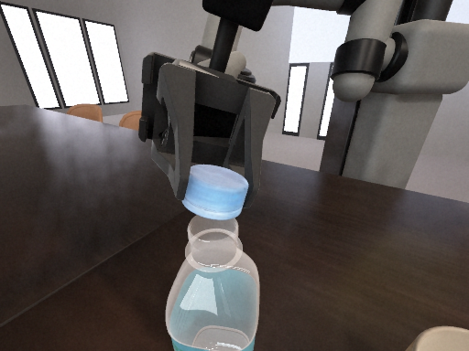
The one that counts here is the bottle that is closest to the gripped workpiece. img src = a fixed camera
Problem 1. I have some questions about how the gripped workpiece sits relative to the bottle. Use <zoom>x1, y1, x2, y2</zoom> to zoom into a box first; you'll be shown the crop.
<zoom>120, 150, 240, 270</zoom>
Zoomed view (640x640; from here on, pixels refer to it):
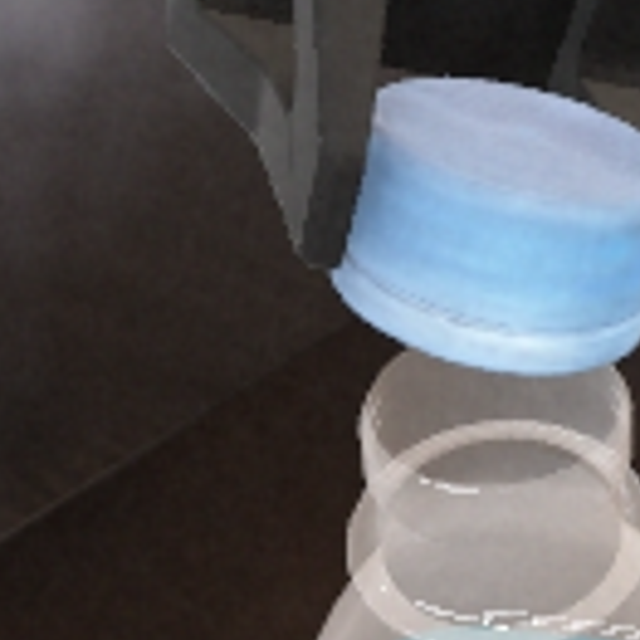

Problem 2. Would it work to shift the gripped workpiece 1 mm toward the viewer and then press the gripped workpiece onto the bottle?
Not yet. Tilt the gripped workpiece's rear end 15° to the left and 5° toward the viewer, pivoting on its leading end. Then make that move, and guide it straight on.
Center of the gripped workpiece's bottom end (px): (490, 285)
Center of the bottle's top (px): (496, 400)
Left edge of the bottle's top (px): (358, 410)
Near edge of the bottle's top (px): (501, 498)
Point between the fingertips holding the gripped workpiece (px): (527, 242)
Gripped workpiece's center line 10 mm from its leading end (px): (514, 190)
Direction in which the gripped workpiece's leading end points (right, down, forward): [-0.26, 0.91, 0.31]
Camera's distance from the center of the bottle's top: 11.3 cm
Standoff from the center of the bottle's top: 13 mm
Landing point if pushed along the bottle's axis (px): (495, 396)
